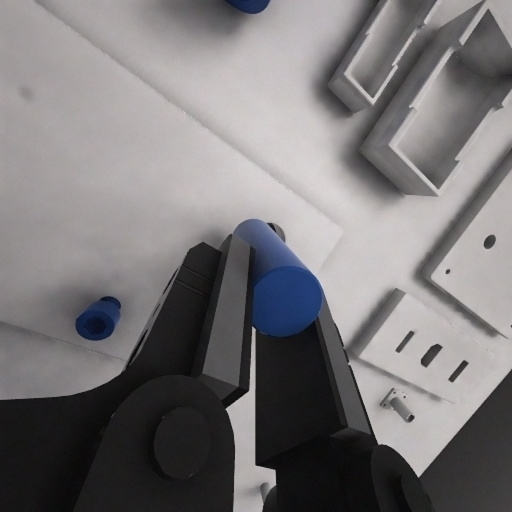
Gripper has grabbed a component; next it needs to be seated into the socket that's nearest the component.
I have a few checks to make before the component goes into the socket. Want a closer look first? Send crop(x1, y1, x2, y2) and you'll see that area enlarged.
crop(180, 150, 380, 350)
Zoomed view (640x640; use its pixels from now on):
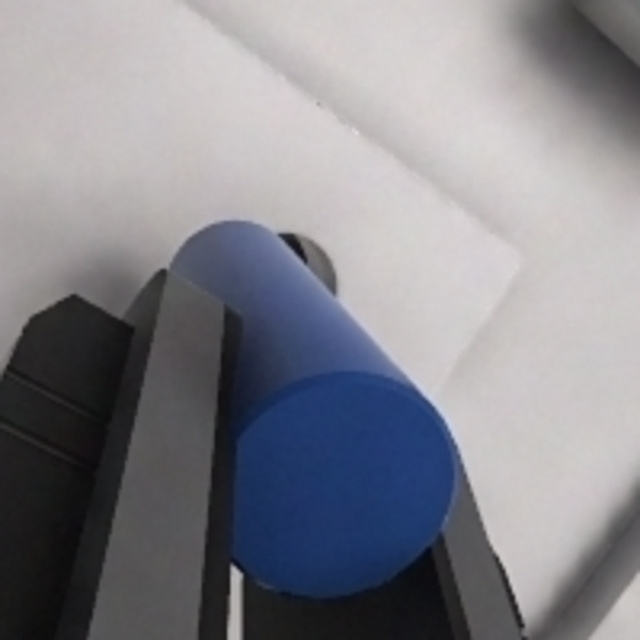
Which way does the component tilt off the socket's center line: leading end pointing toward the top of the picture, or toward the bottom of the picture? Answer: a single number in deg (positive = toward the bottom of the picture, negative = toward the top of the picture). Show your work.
Leading end at [233, 285]
30 mm back along its center line: [280, 379]
If it were straight, that would be at [310, 363]
The difference has a component of 14.0 px toward the bottom of the picture
At about 11.07 px/mm, that's 14.0 / 11.07 = 1.3 mm
Its tail end leans asin(1.3 / 30) = 2° that way, so its leading end points toward the top of the picture
Final answer: -2
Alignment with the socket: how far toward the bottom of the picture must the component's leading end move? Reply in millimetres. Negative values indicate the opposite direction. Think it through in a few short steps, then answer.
Leading end at [233, 285], socket at [279, 293]
Gap along the axis ≈ 13.9 mm
Pushed straight in, it lands at [211, 263]
Its miss has a component of 33.7 px toward the top of the picture
Scale that way ≈ 6.97 px/mm
Offset = 33.7 / 6.97 = 4.8 mm
Final answer: 4.8
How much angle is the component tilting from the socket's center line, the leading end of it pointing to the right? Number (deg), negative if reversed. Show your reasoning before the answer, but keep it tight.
Leading end at [233, 285]
30 mm back along its center line: [280, 379]
If it were straight, that would be at [310, 363]
The difference has a component of 29.7 px to the left
At about 11.28 px/mm, that's 29.7 / 11.28 = 2.6 mm
Its tail end leans asin(2.6 / 30) = 5° that way, so its leading end points to the right
Final answer: 5
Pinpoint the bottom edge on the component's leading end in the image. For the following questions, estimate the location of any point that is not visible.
[233, 348]
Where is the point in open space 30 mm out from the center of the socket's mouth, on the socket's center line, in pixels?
[356, 358]
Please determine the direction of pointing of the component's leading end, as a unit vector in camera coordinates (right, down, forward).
[-0.14, -0.33, 0.93]
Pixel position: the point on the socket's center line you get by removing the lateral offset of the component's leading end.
[309, 319]
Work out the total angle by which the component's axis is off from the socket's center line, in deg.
6
